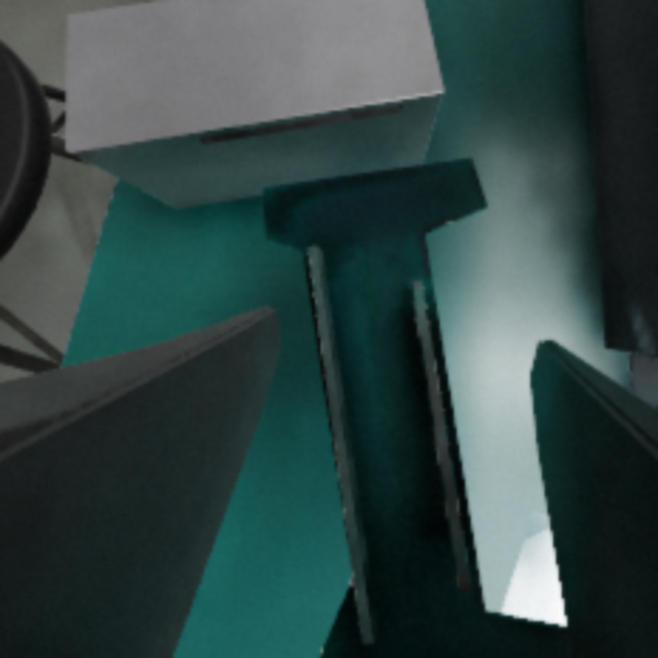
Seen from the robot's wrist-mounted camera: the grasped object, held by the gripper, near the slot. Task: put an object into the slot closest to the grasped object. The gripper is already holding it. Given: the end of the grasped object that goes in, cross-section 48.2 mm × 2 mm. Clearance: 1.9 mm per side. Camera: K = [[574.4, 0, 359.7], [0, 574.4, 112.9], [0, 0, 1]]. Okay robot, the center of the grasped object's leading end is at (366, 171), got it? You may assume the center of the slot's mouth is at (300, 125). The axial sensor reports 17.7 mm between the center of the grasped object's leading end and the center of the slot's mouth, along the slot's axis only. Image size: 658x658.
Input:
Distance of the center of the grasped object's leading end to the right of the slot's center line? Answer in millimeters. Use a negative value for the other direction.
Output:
13.9

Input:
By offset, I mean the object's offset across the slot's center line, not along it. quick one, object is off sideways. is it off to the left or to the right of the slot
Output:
to the right

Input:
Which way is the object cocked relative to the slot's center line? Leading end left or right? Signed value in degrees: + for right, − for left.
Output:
0

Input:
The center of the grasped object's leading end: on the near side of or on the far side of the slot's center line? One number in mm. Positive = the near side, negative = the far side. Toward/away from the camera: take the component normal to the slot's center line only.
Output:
13.1

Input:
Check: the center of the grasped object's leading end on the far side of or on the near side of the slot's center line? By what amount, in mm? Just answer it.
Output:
13.1 mm to the near side

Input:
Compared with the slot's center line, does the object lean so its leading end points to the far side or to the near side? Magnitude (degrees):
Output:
6 deg to the far side

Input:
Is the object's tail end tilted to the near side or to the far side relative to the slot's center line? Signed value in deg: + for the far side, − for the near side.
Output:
-6
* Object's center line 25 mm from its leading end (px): (385, 284)
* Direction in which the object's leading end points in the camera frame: [-0.15, -0.89, 0.43]
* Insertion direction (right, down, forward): [-0.16, -0.93, 0.33]
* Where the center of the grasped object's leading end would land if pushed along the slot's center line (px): (354, 98)
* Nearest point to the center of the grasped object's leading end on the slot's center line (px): (309, 192)
